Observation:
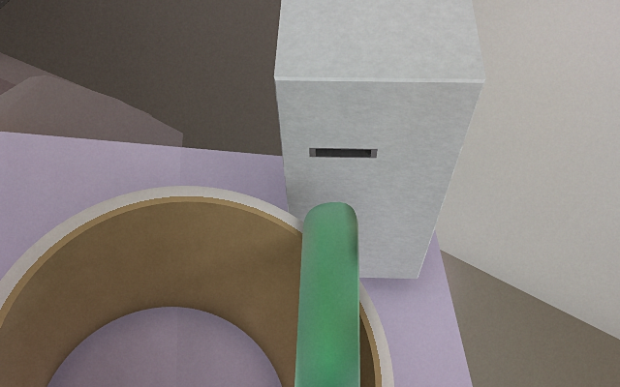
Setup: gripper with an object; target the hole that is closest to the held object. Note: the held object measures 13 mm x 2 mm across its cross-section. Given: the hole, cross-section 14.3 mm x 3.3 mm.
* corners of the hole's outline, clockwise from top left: (315, 148), (371, 149), (370, 157), (315, 156)
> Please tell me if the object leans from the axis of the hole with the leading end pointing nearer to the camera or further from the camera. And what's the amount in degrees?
0 deg
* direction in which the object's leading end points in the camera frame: [0.04, -0.84, 0.54]
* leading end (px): (331, 204)
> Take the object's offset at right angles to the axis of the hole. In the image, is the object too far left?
Yes
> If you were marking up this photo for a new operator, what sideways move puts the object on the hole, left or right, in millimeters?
Right, 3 mm
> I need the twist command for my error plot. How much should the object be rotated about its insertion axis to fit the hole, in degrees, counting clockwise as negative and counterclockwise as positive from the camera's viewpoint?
-14°
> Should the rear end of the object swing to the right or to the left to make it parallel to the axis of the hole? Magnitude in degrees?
0 deg
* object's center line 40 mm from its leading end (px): (327, 372)
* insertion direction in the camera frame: [0.04, -0.84, 0.54]
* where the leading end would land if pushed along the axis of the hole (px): (332, 151)
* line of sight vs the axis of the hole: 53 deg
